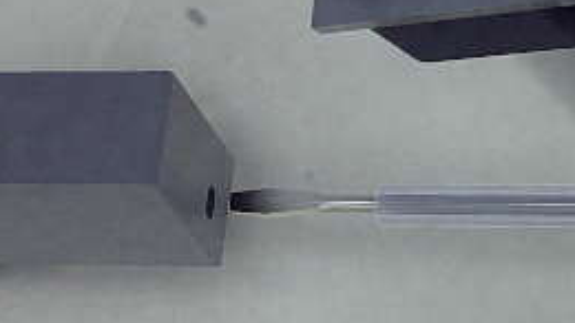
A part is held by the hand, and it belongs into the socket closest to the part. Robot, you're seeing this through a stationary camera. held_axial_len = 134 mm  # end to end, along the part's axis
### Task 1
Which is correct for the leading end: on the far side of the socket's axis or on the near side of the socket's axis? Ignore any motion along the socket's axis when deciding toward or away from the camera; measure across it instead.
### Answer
far side
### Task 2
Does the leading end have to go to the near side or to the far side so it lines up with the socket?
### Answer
near side
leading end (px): (230, 202)
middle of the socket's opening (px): (210, 201)
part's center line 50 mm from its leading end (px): (560, 206)
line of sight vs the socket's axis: 71 deg
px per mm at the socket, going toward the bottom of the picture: 6.8
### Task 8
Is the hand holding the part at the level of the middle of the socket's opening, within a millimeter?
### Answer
yes
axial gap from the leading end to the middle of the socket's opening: 0.07 cm
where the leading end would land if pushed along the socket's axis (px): (226, 202)
